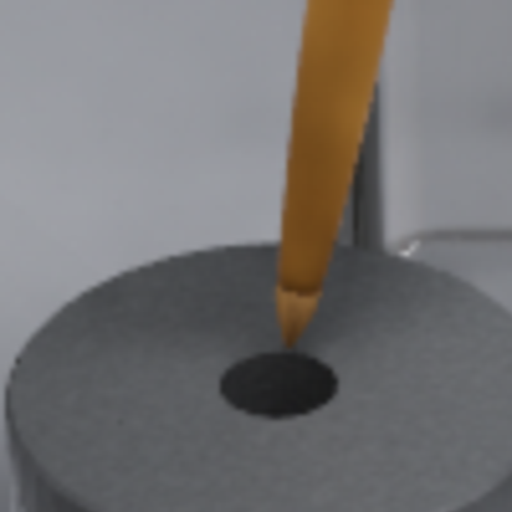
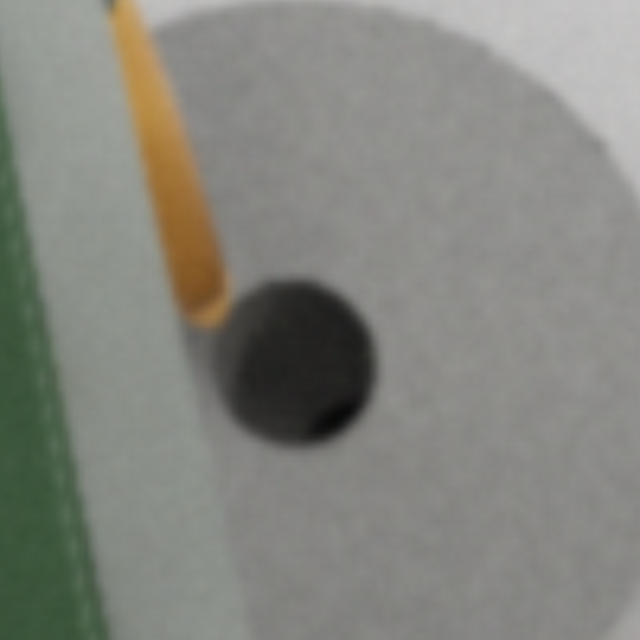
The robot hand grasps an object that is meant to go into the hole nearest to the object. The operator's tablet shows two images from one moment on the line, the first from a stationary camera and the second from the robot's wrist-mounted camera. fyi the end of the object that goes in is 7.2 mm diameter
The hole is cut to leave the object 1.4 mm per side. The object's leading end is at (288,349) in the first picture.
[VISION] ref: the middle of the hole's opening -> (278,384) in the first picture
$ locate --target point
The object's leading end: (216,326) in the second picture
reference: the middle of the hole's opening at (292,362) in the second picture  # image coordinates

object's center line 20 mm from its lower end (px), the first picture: (324,143)
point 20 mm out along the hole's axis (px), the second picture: (239,279)
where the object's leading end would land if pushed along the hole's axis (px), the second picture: (217,327)
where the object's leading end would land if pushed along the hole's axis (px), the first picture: (288,352)
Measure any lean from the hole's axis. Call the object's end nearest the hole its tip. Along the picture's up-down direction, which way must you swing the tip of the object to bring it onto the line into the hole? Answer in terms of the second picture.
Upward
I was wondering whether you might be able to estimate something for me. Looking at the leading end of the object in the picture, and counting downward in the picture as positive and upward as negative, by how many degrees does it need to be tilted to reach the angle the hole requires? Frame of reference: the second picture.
-11°
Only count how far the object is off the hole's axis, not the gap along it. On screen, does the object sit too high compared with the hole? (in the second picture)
Yes
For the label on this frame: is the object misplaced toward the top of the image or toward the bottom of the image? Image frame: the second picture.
Top
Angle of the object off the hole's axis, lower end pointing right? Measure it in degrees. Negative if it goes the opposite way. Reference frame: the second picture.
1
